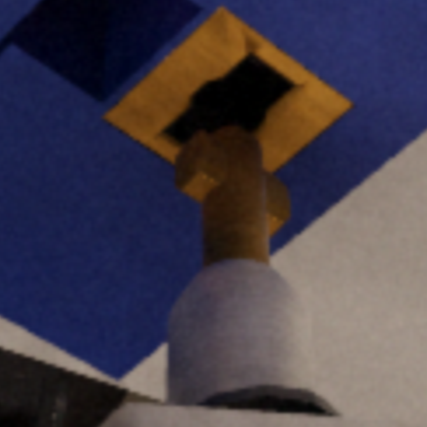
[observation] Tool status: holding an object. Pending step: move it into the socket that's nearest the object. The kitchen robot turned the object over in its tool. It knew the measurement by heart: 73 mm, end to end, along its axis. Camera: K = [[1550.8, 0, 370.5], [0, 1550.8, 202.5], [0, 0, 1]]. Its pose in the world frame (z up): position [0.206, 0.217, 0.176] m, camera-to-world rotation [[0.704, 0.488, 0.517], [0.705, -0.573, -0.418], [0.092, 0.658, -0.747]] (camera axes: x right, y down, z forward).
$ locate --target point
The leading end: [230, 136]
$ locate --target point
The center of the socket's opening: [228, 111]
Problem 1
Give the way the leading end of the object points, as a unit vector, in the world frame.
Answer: [0.06, -0.07, -1.00]

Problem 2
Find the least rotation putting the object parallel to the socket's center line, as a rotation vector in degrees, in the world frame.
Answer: [4, 3, 0]

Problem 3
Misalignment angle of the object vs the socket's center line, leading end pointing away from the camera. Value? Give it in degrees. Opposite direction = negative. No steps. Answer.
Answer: +5

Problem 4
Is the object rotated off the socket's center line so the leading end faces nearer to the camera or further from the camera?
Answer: Further

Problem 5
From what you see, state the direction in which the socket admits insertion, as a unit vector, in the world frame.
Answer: [0.00, 0.00, -1.00]

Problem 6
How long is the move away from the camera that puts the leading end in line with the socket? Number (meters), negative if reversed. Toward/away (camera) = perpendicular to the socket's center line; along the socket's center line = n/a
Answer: -0.0005

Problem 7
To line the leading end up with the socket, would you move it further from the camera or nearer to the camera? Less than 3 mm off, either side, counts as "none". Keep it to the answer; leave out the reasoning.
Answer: none

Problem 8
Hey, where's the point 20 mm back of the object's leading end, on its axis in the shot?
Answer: [236, 261]

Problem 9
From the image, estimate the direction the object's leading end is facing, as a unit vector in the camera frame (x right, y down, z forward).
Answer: [-0.10, -0.59, 0.80]

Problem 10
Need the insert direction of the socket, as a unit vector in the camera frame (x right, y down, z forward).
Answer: [-0.09, -0.66, 0.75]

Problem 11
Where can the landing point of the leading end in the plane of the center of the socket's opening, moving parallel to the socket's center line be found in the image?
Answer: [229, 115]

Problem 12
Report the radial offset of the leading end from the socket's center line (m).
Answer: 0.0005

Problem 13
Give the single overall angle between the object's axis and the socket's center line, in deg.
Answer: 5
